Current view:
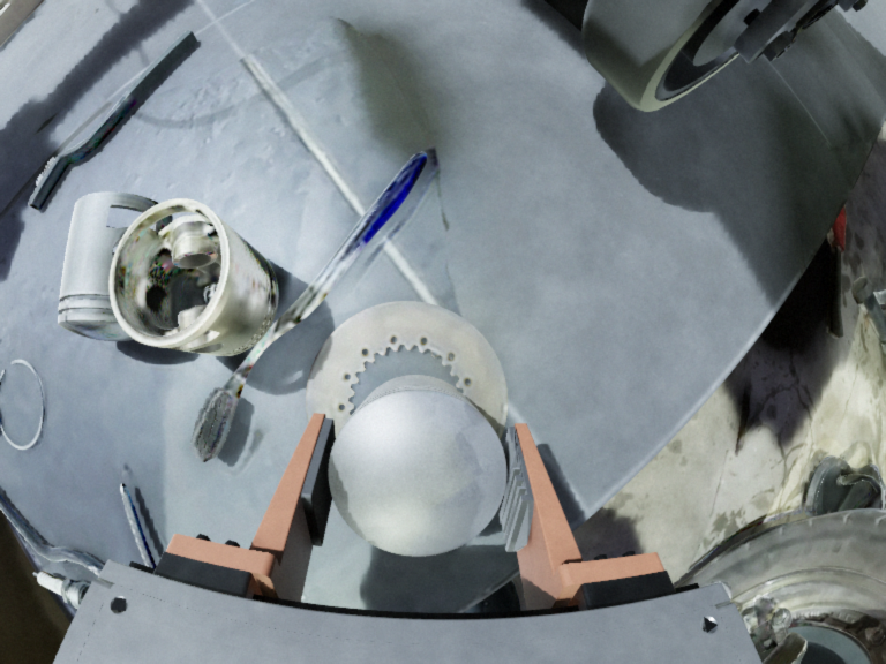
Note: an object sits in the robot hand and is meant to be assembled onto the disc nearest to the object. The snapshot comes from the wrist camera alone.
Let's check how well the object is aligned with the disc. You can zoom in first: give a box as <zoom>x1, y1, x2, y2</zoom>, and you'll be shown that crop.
<zoom>200, 264, 600, 664</zoom>
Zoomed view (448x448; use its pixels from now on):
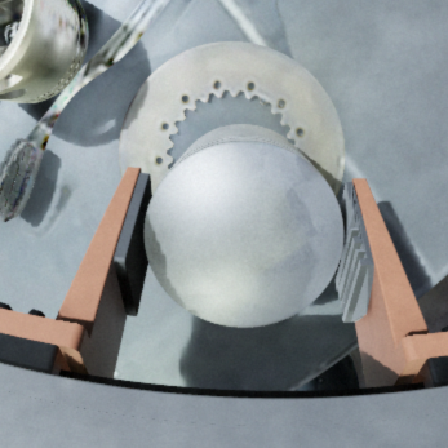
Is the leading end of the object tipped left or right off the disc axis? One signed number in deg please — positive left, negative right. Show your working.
Leading end at (242, 193)
50 mm back along its center line: (243, 229)
If it were straight, that would be at (244, 216)
The difference has a component of 0.9 px left
At about 3.34 px/mm, that's 0.9 / 3.34 = 0.3 mm
Its back end leans asin(0.3 / 50) = 0° that way
=> 0
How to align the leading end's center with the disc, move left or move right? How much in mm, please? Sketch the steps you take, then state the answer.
Leading end at (242, 193), disc at (231, 155)
Gap along the axis ≈ 8.3 mm
Pushed straight on, it lands at (242, 191)
Its miss has a component of 10.7 px right
Scale that way ≈ 2.38 px/mm
Offset = 10.7 / 2.38 = 4.5 mm
=> Left, 4.5 mm
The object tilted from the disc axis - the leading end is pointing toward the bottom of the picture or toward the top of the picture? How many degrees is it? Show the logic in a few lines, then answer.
Leading end at (242, 193)
50 mm back along its center line: (243, 229)
If it were straight, that would be at (244, 216)
The difference has a component of 13.7 px toward the bottom of the picture
At about 3.23 px/mm, that's 13.7 / 3.23 = 4.2 mm
Its back end leans asin(4.2 / 50) = 5° that way, so its leading end points toward the top of the picture
=> Up, 5°
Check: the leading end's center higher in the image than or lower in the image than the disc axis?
Lower
